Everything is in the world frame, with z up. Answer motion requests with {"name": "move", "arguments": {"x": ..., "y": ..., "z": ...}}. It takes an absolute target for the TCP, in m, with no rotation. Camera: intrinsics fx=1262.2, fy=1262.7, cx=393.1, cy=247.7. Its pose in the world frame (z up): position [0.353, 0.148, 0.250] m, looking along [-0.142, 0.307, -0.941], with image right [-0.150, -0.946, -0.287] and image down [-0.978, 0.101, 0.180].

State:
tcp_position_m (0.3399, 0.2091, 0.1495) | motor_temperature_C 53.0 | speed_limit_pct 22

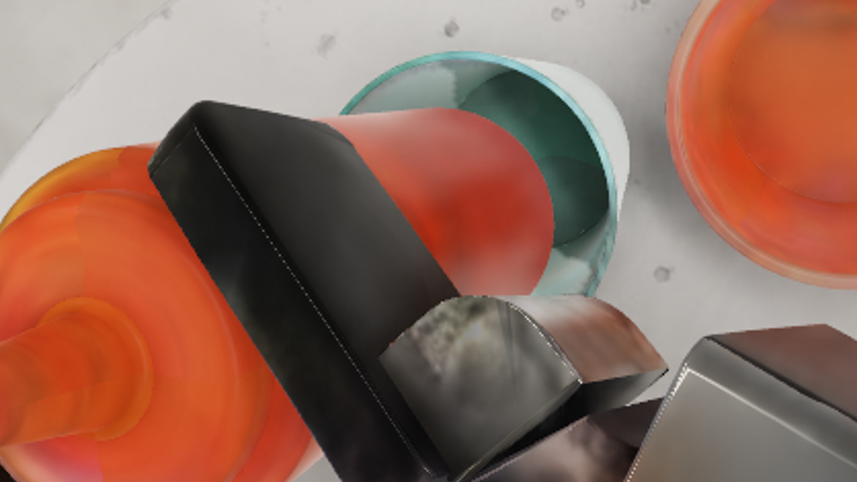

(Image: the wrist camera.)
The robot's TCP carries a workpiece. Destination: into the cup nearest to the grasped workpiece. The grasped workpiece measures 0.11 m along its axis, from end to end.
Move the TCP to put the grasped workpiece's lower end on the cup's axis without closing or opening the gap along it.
{"name": "move", "arguments": {"x": 0.3406, "y": 0.2074, "z": 0.1495}}
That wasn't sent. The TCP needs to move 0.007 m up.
{"name": "move", "arguments": {"x": 0.3399, "y": 0.2091, "z": 0.1565}}
